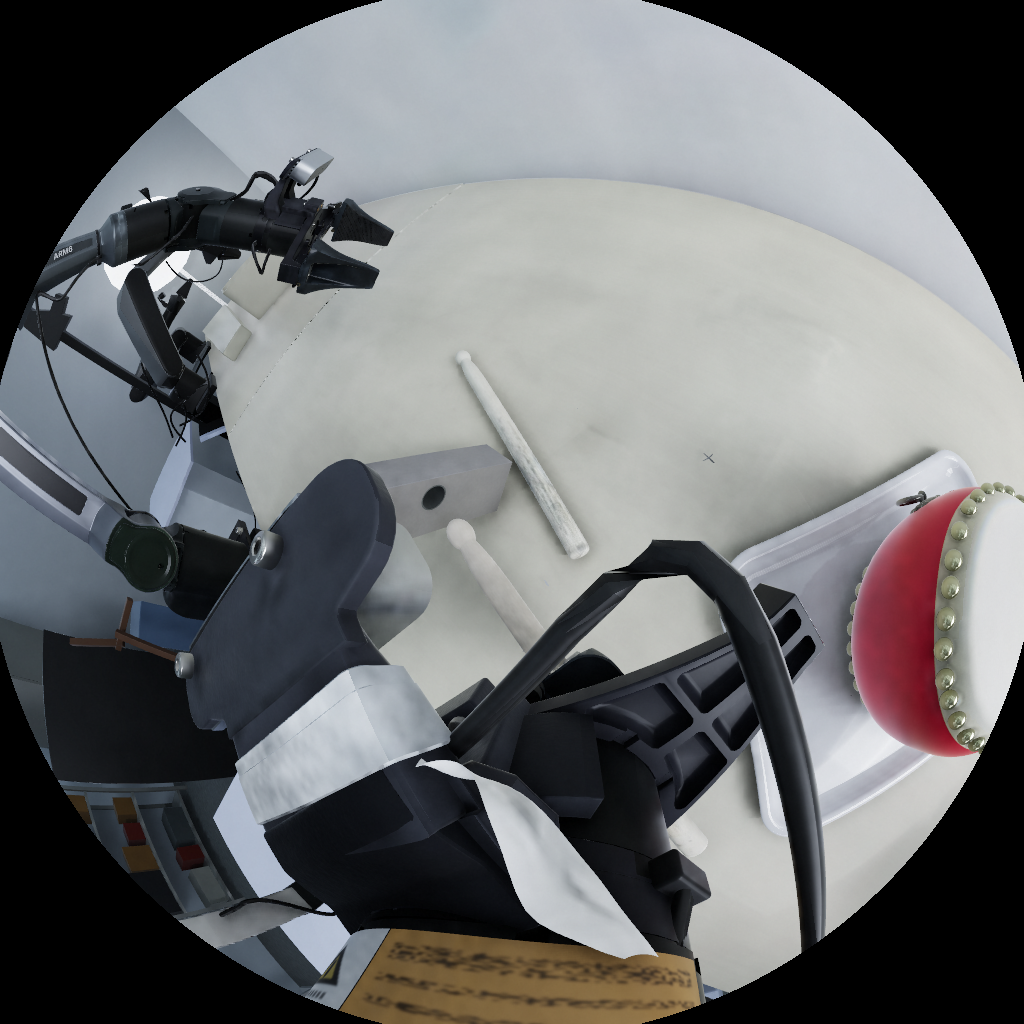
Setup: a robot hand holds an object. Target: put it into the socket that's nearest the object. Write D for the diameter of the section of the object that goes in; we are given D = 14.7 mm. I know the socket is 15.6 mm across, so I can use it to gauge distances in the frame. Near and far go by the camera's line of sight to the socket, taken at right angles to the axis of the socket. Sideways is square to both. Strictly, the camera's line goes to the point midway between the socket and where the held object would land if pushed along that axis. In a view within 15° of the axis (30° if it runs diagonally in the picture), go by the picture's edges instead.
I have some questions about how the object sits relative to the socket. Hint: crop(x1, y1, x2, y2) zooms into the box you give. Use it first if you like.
crop(370, 460, 520, 610)
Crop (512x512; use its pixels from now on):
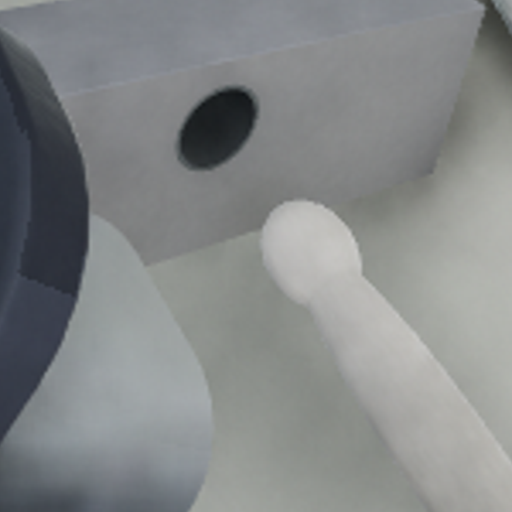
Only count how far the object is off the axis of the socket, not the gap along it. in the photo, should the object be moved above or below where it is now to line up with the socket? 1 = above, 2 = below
1
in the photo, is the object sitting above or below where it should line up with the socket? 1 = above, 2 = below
2
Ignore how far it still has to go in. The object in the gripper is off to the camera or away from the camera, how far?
Away from the camera, 3.1 mm.
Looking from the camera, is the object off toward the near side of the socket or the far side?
Far side
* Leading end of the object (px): [280, 209]
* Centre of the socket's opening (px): [218, 128]
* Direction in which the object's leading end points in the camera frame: [-0.56, -0.73, 0.40]
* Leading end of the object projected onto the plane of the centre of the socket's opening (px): [215, 148]
